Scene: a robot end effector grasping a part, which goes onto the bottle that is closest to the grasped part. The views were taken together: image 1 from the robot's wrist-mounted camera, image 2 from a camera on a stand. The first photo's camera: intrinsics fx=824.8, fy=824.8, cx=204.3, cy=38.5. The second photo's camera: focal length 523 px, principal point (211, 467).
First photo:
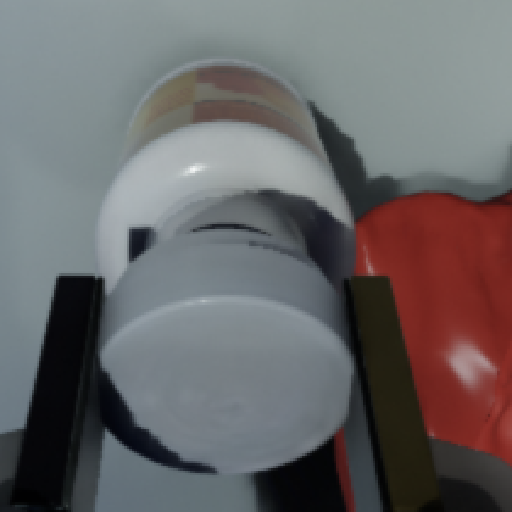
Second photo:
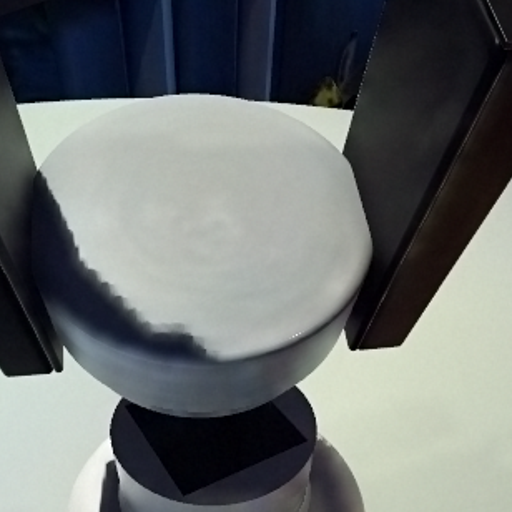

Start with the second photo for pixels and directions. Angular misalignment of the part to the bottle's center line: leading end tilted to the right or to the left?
left
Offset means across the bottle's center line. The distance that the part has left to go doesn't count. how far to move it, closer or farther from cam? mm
closer, 7.5 mm
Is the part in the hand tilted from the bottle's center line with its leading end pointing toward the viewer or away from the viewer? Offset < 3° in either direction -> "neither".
away
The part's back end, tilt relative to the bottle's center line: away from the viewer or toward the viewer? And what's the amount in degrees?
toward, 18.7°
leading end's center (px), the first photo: (222, 311)
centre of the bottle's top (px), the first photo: (226, 304)
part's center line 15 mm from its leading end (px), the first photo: (224, 391)
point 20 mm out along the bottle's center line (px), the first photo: (228, 367)
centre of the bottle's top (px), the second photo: (213, 422)
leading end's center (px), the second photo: (198, 301)
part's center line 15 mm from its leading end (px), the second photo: (200, 214)
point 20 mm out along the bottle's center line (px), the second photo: (210, 309)
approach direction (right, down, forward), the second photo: [0.02, 0.64, 0.77]
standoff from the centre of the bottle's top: 16.3 mm
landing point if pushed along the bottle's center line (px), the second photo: (202, 389)
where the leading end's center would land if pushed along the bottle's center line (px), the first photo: (221, 266)
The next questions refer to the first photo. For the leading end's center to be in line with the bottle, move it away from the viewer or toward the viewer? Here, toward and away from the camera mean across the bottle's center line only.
away
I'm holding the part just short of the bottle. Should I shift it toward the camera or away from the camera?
I should shift it away from the camera.
